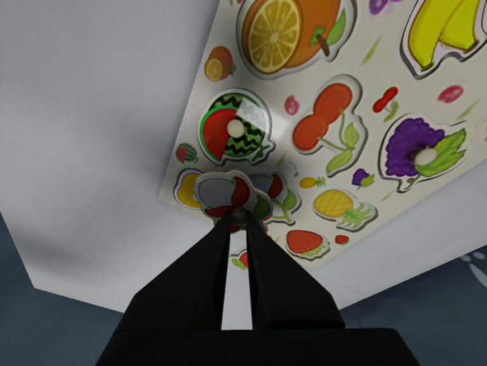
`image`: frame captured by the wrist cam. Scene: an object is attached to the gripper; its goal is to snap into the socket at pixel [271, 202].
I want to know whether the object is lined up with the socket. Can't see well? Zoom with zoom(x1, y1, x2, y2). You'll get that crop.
zoom(110, 50, 360, 300)
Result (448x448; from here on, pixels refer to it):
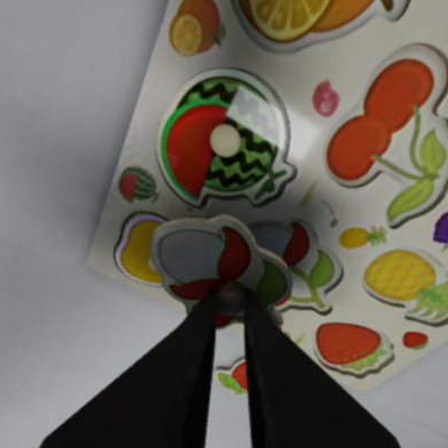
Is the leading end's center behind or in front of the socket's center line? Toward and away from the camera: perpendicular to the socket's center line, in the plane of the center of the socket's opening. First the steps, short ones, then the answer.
Leading end at [227, 279], socket at [290, 272]
Gap along the axis ≈ 30.0 mm
Pushed straight in, it lands at [233, 245]
Its miss has a component of 27.5 px toward the viewer
Scale that way ≈ 1.47 px/mm
Offset = 27.5 / 1.47 = 18.7 mm
=> in front
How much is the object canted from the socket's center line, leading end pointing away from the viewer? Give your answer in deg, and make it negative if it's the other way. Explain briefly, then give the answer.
If it were straight, the object would be seen about 39° from end-on
It's seen about 44° from end-on
Its tail end leans 44 - 39 = 5° away from the viewer, so its leading end points toward the viewer
=> -5
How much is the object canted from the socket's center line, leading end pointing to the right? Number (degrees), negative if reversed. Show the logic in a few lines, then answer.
Leading end at [227, 279]
10 mm back along its center line: [227, 296]
If it were straight, that would be at [225, 294]
The difference has a component of 1.8 px to the right
At about 2.35 px/mm, that's 1.8 / 2.35 = 0.8 mm
Its tail end leans asin(0.8 / 10) = 5° that way, so its leading end points to the left
=> -5
